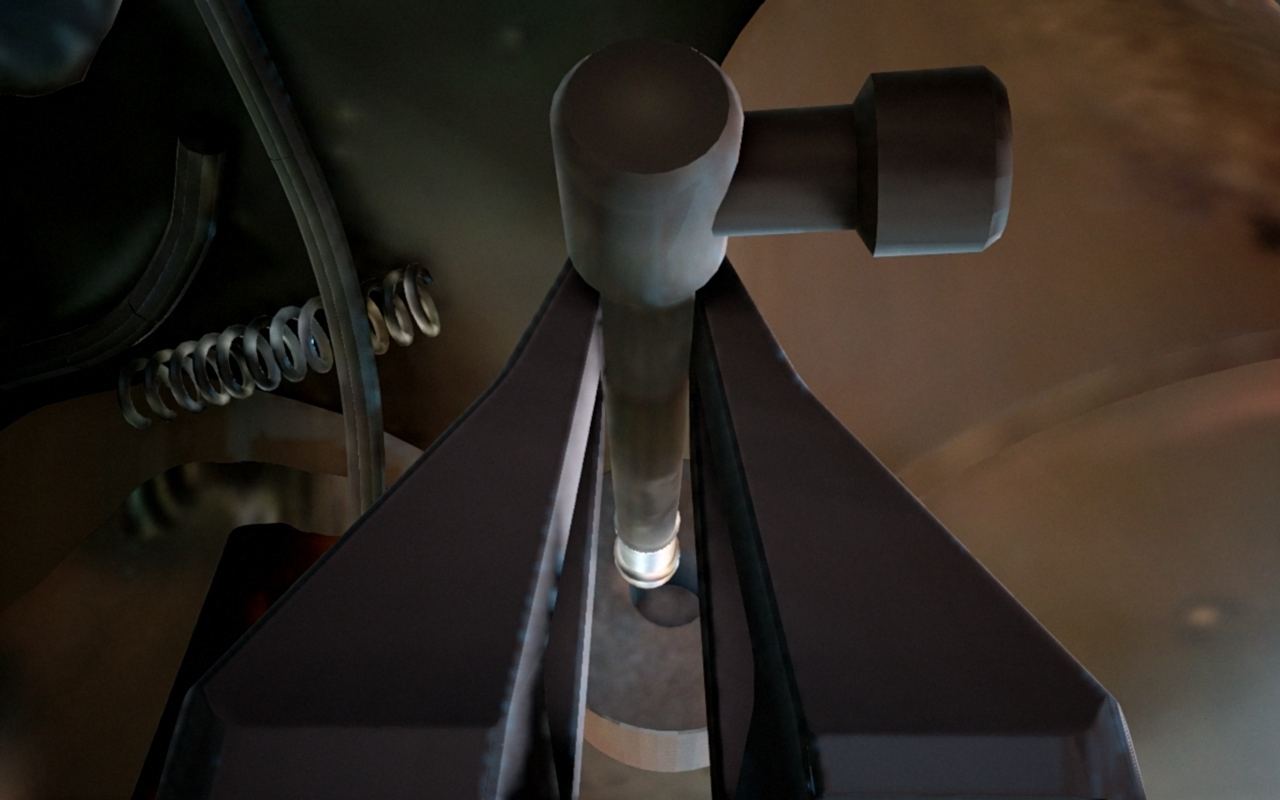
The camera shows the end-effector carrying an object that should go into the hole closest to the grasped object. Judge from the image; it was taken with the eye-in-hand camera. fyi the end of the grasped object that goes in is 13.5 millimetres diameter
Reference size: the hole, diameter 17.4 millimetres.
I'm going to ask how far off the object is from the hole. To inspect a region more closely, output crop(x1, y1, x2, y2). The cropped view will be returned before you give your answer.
crop(510, 420, 760, 670)
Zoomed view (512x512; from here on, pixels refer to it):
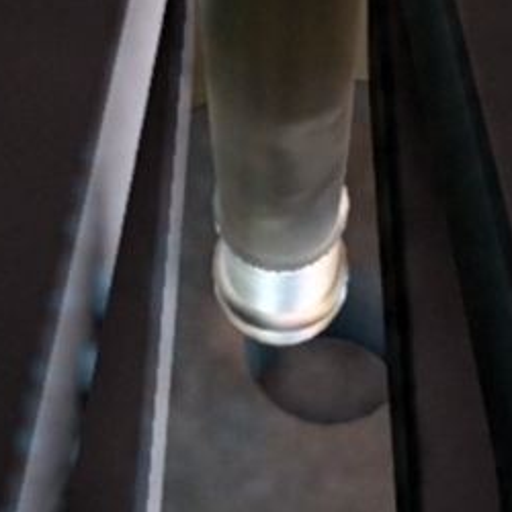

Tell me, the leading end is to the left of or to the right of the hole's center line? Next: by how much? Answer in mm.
5.0 mm left

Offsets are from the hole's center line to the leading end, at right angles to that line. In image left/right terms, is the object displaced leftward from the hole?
Yes

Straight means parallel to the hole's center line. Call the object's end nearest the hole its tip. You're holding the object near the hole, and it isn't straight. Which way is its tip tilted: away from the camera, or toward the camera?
away

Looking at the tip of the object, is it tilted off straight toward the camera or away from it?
Away

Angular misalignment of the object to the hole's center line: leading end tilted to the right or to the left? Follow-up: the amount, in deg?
1° left

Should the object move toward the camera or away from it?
toward

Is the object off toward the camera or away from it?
away

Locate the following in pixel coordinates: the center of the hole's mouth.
[328, 342]

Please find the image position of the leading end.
[280, 285]

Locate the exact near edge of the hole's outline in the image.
[328, 425]

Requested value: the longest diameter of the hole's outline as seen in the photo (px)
170

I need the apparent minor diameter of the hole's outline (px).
163

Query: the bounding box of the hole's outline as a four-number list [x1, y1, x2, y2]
[243, 261, 413, 425]

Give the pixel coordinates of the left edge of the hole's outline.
[243, 341]

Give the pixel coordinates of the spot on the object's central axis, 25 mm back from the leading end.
[280, 221]

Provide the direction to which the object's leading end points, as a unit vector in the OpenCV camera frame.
[0.01, 0.37, 0.93]

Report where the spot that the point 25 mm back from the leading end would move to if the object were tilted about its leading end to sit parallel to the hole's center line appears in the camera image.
[278, 195]

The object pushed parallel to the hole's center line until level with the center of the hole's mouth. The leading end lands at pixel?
[280, 288]

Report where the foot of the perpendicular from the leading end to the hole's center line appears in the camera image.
[328, 338]
